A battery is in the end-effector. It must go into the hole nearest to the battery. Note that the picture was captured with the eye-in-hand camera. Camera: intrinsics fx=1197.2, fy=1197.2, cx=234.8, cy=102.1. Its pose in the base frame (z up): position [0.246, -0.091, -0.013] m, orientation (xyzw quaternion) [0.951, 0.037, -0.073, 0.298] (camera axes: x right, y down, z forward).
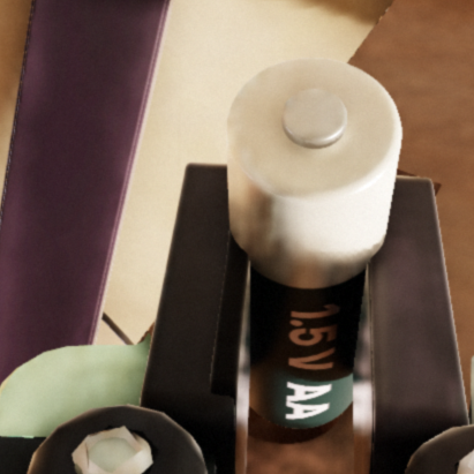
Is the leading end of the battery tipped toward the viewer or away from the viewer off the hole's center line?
away

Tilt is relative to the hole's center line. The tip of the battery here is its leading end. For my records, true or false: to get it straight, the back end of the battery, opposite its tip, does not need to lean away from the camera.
False

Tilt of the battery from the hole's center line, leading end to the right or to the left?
right

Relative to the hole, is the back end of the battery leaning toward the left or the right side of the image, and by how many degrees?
Toward the left side, 2 degrees

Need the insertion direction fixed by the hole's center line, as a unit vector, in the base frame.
[-0.06, -1.00, 0.00]

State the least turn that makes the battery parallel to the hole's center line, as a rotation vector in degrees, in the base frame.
[-19, 1, -2]

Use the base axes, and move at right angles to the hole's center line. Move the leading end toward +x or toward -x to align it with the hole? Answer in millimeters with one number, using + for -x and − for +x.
+1.8

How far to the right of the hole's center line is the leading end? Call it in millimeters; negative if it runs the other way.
+1.8

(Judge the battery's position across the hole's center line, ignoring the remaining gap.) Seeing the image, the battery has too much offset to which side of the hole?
The right

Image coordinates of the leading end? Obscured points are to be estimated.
(297, 372)

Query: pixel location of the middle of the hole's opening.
(278, 388)

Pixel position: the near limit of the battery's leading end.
(289, 432)

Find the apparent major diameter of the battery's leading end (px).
126 px

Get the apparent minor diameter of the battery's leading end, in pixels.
117 px

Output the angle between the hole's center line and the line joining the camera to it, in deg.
42°

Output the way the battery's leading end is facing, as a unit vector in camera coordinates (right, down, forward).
[0.02, 0.59, 0.81]

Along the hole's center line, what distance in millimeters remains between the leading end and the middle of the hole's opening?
3.1 mm

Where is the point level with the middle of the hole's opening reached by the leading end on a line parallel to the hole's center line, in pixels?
(294, 390)

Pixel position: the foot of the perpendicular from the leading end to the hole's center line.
(281, 370)

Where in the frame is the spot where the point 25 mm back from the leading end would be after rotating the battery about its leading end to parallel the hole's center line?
(325, 204)
